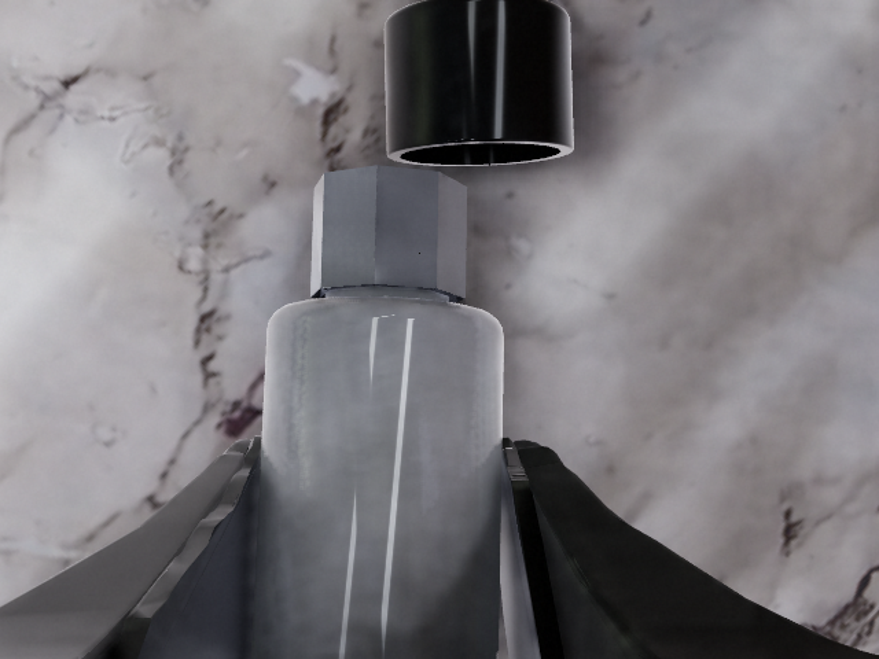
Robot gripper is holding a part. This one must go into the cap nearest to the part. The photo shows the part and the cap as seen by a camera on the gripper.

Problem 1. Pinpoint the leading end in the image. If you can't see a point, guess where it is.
[390, 187]
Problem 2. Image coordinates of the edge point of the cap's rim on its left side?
[399, 157]
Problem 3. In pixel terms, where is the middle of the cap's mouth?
[480, 154]
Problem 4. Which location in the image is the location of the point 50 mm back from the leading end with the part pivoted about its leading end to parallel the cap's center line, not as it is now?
[401, 521]
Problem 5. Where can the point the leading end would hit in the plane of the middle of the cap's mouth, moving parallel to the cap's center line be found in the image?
[388, 154]
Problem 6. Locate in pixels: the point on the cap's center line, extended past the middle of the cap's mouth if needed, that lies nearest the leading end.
[481, 186]
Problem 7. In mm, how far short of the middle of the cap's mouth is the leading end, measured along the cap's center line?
4.7 mm
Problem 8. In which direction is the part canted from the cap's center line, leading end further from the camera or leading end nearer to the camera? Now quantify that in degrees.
further, 10°
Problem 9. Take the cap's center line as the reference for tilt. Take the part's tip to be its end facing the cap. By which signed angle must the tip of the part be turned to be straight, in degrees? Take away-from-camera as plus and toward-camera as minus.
-10°
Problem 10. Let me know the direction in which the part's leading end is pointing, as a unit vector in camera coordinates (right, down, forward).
[0.02, -0.99, 0.13]
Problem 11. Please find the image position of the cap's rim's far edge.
[477, 164]
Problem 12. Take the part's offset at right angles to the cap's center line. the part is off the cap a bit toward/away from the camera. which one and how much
toward, 2.7 mm
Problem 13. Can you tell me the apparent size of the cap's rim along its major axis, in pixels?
161 px
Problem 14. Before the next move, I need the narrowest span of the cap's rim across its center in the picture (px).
21 px
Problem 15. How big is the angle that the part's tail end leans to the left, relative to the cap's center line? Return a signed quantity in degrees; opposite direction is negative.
3
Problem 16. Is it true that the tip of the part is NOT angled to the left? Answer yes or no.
yes
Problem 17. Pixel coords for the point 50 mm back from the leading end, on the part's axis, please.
[379, 530]
